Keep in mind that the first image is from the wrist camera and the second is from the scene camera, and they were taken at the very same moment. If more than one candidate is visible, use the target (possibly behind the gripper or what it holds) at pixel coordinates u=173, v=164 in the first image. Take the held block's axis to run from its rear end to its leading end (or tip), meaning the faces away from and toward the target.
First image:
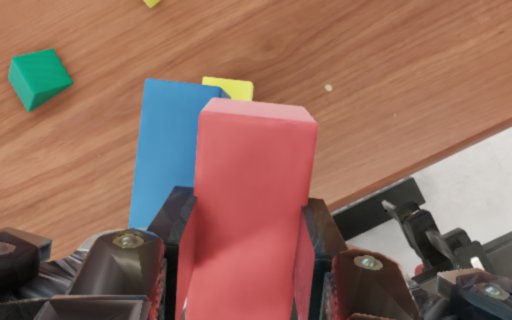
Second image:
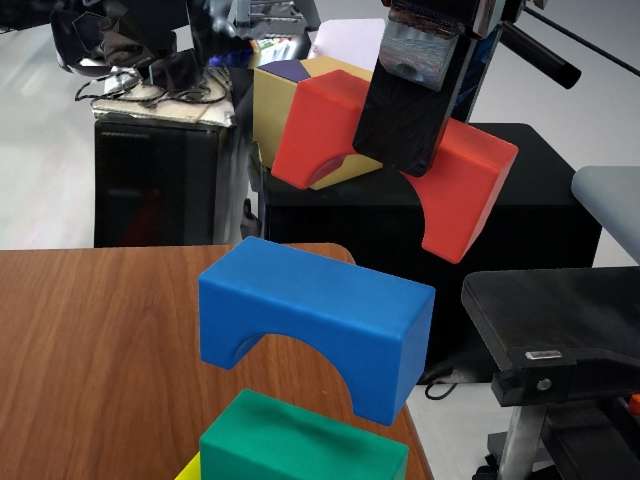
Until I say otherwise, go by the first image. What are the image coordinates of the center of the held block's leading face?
[248, 192]
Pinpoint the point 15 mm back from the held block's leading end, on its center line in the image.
[248, 209]
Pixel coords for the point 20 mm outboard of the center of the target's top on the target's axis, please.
[155, 167]
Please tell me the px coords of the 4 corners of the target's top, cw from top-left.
[143, 76], [222, 85], [202, 251], [125, 240]
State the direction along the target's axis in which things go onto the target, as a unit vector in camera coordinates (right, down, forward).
[0.07, -0.03, 1.00]
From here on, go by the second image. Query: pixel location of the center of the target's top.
[317, 280]
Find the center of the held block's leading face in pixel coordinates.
[377, 204]
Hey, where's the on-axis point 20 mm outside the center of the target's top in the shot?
[320, 215]
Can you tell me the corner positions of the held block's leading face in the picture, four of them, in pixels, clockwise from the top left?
[268, 175], [310, 152], [480, 233], [456, 267]
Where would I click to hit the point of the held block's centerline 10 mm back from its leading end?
[388, 175]
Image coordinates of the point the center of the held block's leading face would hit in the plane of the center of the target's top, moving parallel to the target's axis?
[373, 241]
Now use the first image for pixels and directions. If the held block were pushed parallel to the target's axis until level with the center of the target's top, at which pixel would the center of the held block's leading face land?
[251, 188]
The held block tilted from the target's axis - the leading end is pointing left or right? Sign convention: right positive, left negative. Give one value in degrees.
-4
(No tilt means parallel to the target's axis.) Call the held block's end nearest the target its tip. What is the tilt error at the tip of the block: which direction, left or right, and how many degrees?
Left, 4°
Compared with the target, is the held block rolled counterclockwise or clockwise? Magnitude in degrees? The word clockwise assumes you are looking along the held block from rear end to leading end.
1° counterclockwise
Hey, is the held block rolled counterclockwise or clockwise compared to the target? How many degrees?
1° counterclockwise
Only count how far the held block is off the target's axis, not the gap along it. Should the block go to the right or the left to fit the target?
It should go to the left.
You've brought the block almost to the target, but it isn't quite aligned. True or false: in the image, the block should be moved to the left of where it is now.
True
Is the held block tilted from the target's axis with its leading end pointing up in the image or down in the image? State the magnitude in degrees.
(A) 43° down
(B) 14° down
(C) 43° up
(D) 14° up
D
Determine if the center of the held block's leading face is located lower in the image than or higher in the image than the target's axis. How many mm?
9 mm lower
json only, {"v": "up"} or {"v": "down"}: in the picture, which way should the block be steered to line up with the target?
{"v": "up"}
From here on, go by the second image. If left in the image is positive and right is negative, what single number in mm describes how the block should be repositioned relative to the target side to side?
+15 mm
